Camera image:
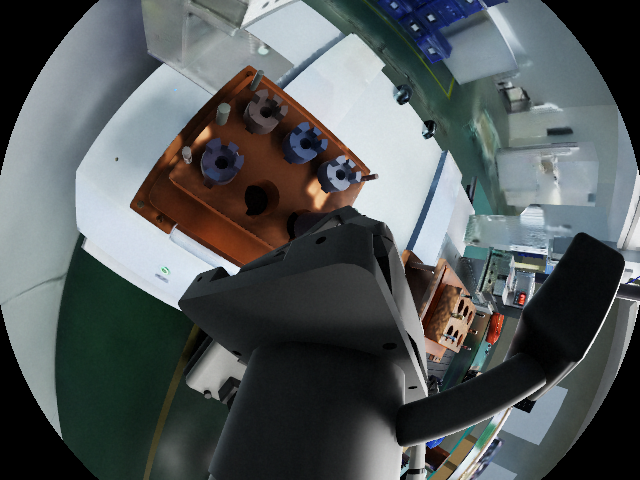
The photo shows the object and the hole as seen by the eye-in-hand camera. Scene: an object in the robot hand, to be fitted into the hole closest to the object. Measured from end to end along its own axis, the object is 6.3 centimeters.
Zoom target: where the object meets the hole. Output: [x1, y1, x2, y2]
[260, 180, 360, 280]
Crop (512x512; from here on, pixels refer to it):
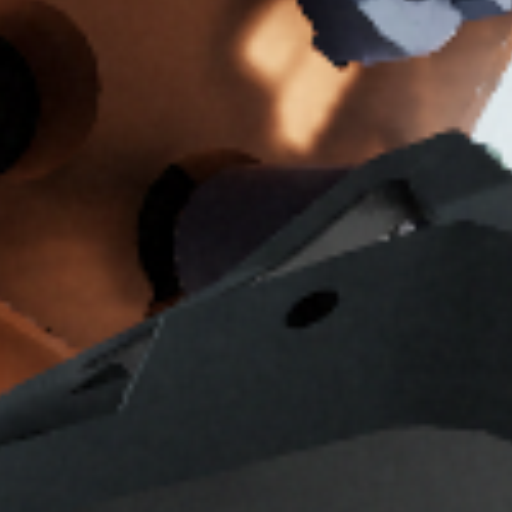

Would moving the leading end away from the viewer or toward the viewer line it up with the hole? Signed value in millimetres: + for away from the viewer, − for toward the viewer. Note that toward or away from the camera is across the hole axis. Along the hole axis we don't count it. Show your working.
Leading end at (246, 251), hole at (214, 247)
Gap along the axis ≈ 6.7 mm
Pushed straight in, it lands at (228, 249)
Its miss has a component of 15.0 px away from the viewer
Scale that way ≈ 5.39 px/mm
Offset = 15.0 / 5.39 = 2.8 mm
=> -2.8
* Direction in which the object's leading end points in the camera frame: [-0.59, -0.11, 0.80]
